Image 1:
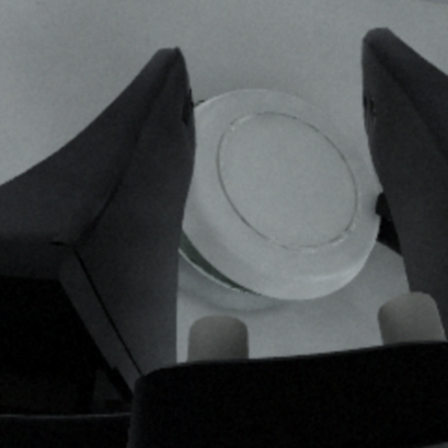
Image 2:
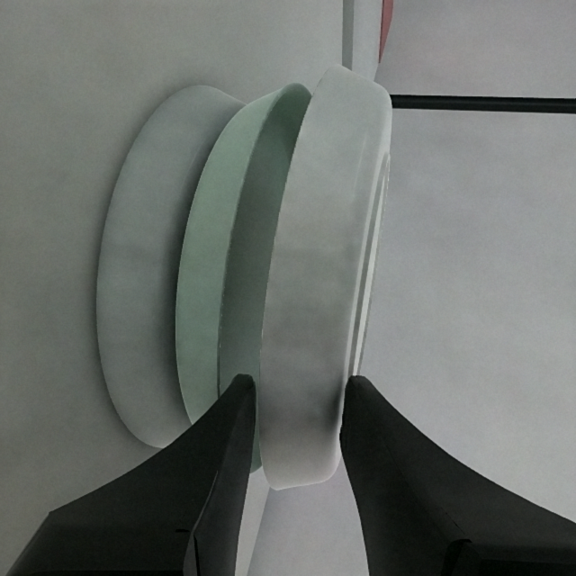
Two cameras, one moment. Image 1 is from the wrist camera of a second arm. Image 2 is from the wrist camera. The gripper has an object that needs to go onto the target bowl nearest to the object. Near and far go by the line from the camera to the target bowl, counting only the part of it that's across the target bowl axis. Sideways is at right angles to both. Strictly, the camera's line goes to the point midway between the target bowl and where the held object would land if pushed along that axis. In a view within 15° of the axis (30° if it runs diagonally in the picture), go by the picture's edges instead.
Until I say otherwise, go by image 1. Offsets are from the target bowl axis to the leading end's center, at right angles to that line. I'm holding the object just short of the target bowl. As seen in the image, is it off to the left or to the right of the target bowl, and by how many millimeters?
To the right, 9.4 mm
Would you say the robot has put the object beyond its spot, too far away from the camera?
No
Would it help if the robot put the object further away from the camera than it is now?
Yes
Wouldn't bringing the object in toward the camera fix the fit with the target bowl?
No
